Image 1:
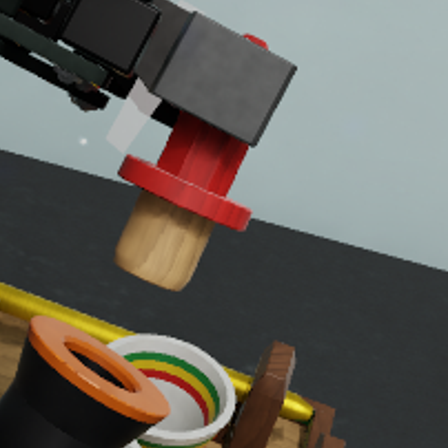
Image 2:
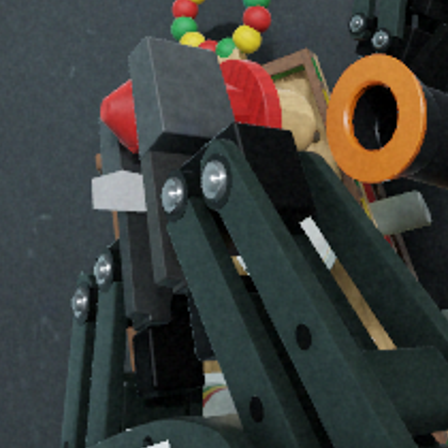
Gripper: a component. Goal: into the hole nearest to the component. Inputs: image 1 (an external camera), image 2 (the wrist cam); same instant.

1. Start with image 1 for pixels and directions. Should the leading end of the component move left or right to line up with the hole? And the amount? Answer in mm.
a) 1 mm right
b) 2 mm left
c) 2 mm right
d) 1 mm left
c
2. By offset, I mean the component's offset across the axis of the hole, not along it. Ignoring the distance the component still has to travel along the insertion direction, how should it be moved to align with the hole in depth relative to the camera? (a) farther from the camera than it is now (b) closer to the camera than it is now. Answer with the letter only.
b
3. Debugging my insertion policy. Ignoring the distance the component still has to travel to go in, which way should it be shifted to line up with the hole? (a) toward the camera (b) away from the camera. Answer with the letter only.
a
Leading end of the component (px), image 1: [146, 276]
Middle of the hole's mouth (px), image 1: [102, 364]
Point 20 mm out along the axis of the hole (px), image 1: [171, 265]
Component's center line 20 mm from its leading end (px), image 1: [195, 171]
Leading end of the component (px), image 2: [294, 124]
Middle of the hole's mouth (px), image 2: [369, 116]
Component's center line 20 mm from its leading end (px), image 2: [219, 118]
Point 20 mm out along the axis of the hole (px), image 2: [298, 92]
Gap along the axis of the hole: 15 mm
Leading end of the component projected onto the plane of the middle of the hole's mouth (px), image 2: [346, 139]
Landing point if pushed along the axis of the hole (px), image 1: [96, 347]
